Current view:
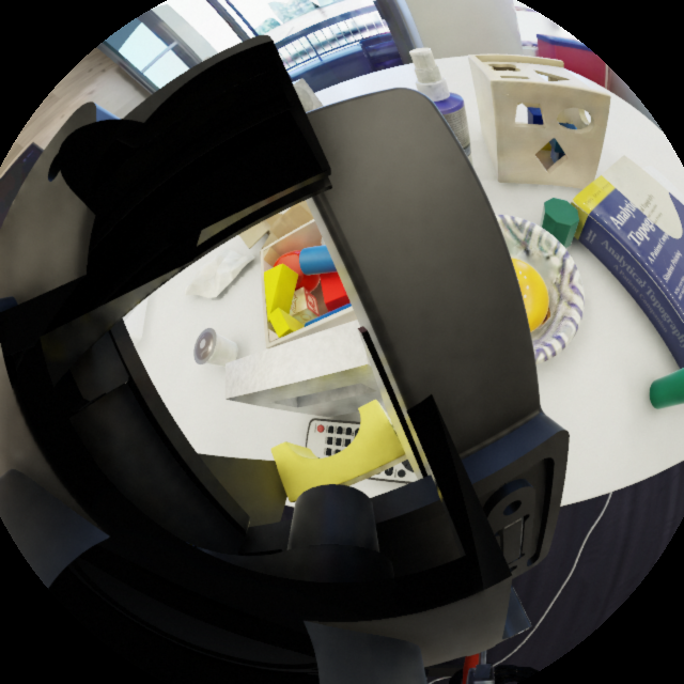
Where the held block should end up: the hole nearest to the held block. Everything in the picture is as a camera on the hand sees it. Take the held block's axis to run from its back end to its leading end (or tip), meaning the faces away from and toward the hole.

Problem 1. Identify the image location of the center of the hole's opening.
(323, 397)

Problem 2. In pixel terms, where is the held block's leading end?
(330, 430)

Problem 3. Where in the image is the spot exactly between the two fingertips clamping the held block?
(336, 451)

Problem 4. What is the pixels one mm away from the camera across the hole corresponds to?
0.3

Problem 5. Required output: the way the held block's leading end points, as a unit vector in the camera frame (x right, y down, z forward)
[-0.36, -0.75, 0.56]

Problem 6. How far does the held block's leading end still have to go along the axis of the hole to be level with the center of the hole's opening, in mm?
23.1 mm

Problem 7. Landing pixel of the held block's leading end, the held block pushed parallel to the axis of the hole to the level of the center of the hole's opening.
(325, 388)

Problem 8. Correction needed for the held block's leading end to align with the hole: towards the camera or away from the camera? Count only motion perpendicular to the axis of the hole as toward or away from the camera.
away

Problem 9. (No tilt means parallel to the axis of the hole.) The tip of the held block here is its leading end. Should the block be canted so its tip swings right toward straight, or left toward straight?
Right

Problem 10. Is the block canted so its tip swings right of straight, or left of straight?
Left

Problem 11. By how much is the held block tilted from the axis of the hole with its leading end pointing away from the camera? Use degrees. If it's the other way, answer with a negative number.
13.5

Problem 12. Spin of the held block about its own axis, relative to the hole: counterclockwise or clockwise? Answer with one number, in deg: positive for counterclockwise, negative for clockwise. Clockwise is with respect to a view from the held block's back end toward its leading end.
-8.4

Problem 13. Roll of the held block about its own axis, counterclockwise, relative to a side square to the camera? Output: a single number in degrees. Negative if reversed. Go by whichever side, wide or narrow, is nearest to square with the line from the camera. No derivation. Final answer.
15.5

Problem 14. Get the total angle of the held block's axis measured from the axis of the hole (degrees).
19.2 degrees
